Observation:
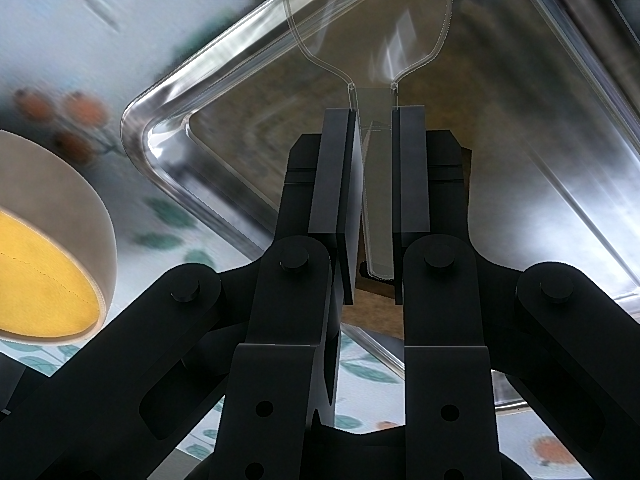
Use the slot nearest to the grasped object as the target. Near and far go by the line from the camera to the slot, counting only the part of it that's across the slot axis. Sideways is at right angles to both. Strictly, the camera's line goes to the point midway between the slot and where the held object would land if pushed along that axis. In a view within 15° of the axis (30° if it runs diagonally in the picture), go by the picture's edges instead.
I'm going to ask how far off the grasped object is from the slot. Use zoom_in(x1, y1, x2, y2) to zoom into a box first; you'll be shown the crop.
zoom_in(340, 210, 480, 350)
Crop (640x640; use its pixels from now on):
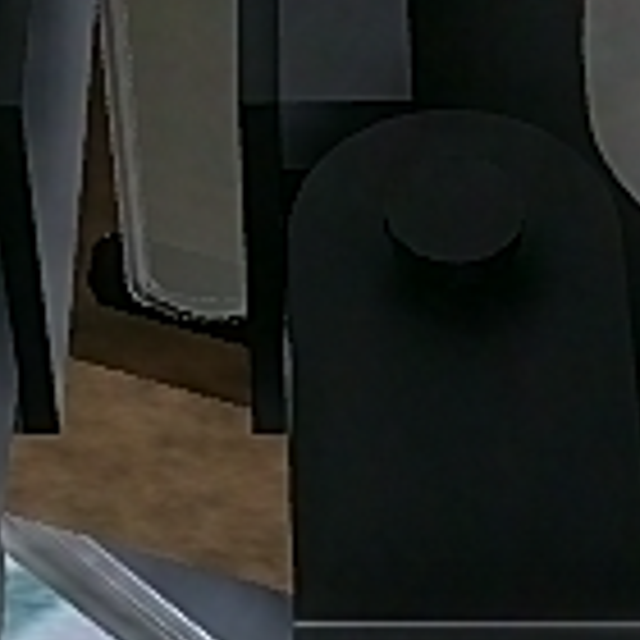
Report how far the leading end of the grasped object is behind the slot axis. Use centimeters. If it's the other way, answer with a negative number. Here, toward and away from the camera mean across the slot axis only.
-0.3
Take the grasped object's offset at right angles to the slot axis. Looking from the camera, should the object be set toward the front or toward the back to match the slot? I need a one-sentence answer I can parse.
It should be set toward the back.
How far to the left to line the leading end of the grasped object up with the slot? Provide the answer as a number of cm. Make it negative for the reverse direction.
+0.2
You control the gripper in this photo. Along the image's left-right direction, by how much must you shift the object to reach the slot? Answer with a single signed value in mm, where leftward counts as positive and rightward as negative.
+2 mm
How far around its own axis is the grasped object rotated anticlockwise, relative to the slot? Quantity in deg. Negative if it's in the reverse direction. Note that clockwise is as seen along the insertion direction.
+5
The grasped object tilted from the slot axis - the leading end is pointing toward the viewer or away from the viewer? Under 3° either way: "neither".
Away
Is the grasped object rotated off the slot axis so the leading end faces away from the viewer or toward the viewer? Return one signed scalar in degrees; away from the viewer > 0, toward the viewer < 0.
+14
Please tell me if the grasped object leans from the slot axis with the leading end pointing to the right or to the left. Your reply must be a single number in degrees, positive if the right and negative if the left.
+15
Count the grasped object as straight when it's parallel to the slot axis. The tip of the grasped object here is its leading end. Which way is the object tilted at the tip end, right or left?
Right
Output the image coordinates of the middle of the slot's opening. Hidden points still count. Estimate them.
(199, 292)
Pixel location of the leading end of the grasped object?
(214, 315)
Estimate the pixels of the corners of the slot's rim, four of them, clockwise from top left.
(97, 223), (311, 285), (302, 362), (83, 300)
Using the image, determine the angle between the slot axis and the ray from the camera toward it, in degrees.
37
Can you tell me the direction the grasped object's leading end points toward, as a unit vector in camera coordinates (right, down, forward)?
[0.11, 0.50, 0.86]
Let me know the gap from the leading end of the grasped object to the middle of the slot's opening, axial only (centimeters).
0.3
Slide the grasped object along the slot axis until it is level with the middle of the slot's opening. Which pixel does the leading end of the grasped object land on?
(201, 336)
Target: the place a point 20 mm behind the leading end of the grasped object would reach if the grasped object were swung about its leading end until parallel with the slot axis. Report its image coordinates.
(313, 144)
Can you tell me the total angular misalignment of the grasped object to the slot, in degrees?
20
